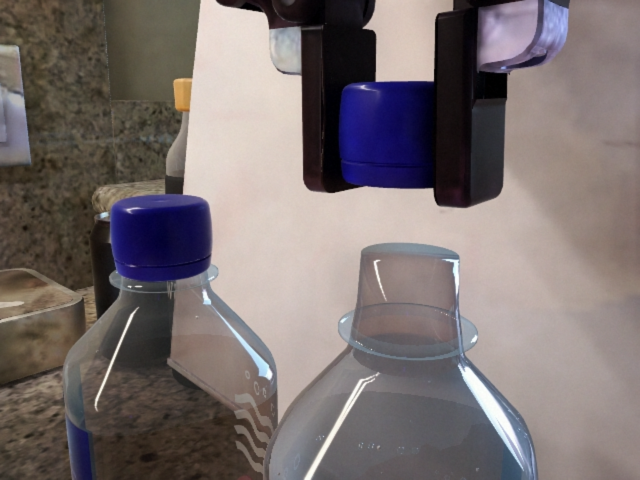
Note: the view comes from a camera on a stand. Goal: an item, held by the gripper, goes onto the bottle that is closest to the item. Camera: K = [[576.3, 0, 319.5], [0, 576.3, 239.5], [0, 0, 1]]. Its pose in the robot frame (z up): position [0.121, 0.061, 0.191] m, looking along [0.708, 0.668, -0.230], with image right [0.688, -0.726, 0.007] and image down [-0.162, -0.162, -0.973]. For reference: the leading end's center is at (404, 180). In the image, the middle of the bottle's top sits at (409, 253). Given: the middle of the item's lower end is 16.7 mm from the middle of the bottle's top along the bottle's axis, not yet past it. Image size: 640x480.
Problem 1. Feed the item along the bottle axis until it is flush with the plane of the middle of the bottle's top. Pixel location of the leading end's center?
(401, 250)
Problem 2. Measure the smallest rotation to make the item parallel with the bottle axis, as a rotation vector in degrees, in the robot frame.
[1, 0, 0]
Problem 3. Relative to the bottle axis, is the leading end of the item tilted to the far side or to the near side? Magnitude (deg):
near side, 0.2°
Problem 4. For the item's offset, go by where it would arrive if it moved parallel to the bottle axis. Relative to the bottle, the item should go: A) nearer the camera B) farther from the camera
A
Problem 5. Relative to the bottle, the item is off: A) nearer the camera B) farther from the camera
B
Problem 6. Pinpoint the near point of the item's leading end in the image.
(403, 189)
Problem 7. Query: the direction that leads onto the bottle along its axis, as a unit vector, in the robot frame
[0.00, 0.00, -1.00]
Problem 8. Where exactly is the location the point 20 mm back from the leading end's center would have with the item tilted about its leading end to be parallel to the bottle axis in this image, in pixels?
(407, 91)
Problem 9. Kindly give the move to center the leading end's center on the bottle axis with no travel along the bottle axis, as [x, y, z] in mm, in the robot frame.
[-1.1, -3.2, 0.0]
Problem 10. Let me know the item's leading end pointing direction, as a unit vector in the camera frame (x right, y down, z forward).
[0.00, 0.97, 0.23]
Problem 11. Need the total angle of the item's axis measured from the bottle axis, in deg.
0.5°
